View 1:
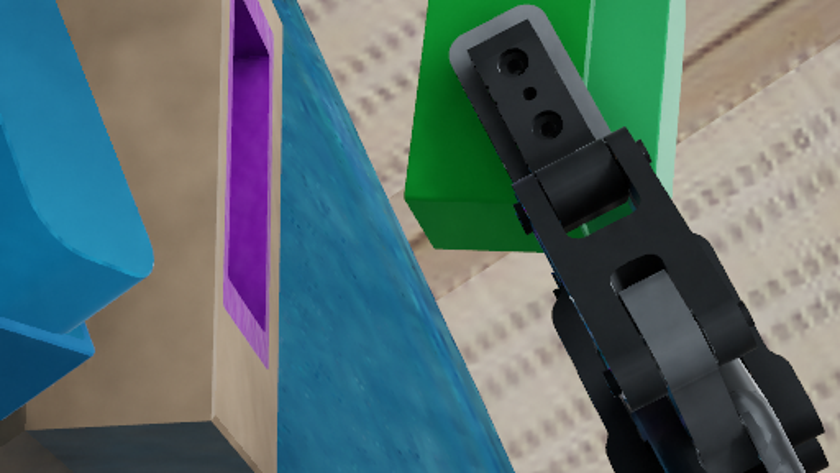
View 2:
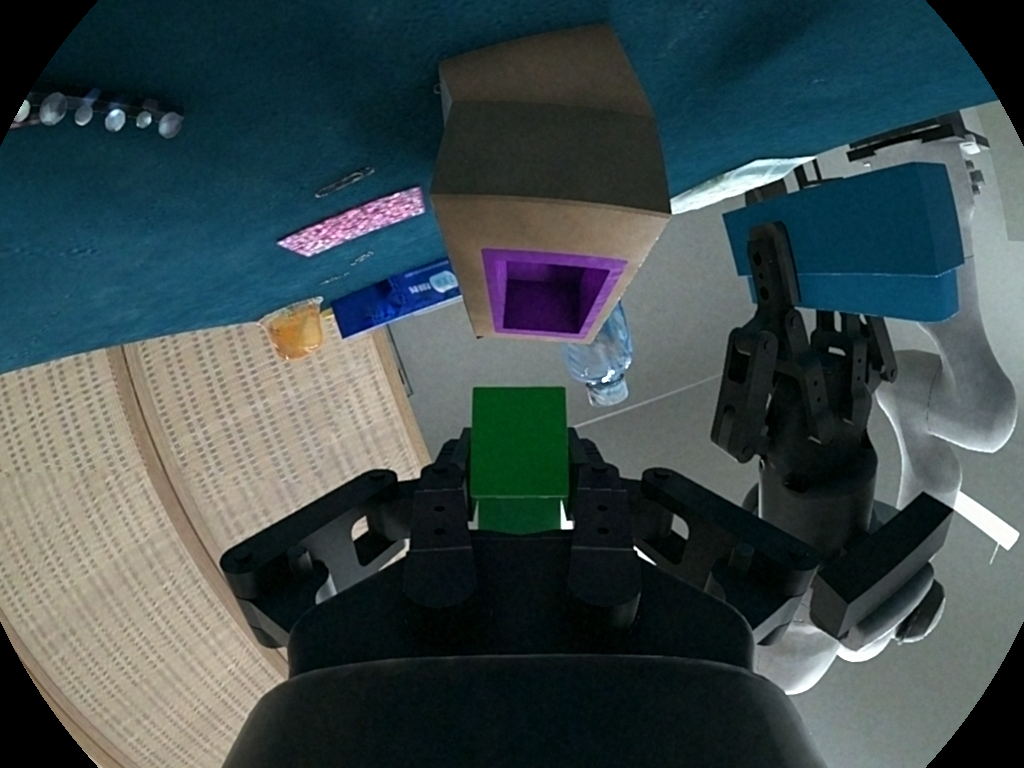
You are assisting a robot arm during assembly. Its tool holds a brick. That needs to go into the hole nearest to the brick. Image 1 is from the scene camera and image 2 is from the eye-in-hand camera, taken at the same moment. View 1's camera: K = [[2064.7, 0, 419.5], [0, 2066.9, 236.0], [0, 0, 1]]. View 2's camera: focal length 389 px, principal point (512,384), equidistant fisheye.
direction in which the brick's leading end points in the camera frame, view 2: [0.00, -0.95, 0.30]

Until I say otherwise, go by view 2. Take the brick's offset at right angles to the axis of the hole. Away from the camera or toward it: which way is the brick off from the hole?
away
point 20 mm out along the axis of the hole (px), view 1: (342,153)
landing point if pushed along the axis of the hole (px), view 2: (525,317)
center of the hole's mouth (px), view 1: (250,159)

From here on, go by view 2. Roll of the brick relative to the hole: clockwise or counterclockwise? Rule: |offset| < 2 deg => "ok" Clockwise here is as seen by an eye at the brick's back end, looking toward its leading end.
ok

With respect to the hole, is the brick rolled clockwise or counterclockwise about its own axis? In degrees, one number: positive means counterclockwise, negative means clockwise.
1
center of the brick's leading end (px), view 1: (435,92)
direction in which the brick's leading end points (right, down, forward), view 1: [-0.97, -0.03, 0.24]
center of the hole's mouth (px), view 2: (546,304)

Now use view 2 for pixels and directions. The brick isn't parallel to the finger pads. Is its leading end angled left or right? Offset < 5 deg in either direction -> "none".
none

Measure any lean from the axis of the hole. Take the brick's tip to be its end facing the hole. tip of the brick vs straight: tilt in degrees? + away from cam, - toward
+7°
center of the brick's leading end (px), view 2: (518,409)
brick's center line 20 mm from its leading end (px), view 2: (519,458)
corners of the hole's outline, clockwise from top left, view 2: (495,260), (611,269), (578,334), (502,328)

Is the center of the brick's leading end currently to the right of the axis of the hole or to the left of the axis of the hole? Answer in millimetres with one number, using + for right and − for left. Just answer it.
-8

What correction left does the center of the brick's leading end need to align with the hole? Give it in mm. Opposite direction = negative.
-8
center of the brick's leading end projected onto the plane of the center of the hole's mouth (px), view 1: (258,105)
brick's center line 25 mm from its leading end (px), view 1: (548,94)

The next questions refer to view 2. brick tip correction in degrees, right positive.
5
